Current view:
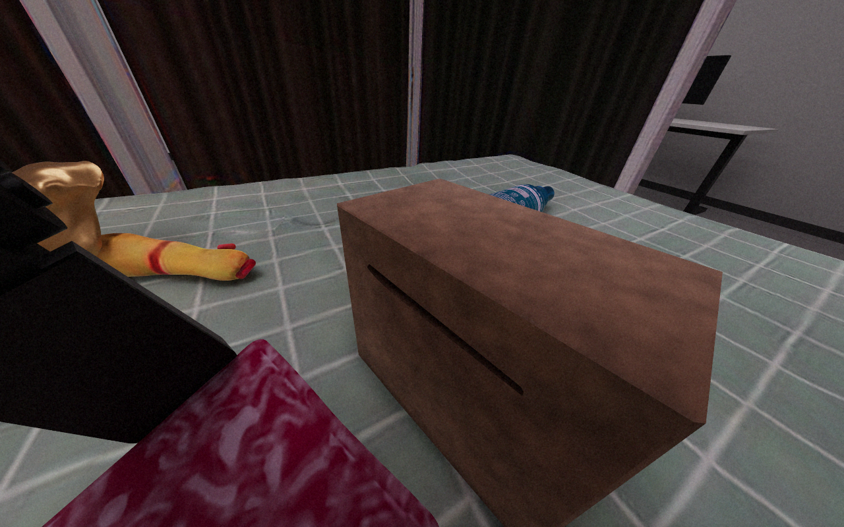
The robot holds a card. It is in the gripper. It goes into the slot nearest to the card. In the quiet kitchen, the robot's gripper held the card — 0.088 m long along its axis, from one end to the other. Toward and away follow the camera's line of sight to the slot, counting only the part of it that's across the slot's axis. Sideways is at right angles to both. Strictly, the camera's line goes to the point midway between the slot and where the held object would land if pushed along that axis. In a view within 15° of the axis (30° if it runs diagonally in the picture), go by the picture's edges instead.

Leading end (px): (330, 405)
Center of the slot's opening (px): (427, 316)
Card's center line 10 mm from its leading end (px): (287, 455)
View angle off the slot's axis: 58.8°
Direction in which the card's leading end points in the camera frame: [0.60, -0.64, 0.48]
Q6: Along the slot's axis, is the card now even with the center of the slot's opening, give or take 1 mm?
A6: No
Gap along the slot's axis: 33.4 mm
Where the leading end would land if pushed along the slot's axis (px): (443, 323)
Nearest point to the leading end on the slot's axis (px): (318, 390)
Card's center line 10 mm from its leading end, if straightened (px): (277, 444)
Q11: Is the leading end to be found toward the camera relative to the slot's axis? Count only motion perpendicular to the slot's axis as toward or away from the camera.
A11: Yes
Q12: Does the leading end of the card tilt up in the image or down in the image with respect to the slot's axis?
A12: Up
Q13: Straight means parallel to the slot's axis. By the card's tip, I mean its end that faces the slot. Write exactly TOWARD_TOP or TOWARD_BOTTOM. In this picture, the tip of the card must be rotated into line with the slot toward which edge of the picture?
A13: TOWARD_BOTTOM
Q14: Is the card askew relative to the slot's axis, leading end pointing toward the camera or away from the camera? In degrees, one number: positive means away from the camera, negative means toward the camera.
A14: -10.5
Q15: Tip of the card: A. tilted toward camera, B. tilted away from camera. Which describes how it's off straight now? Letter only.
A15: A
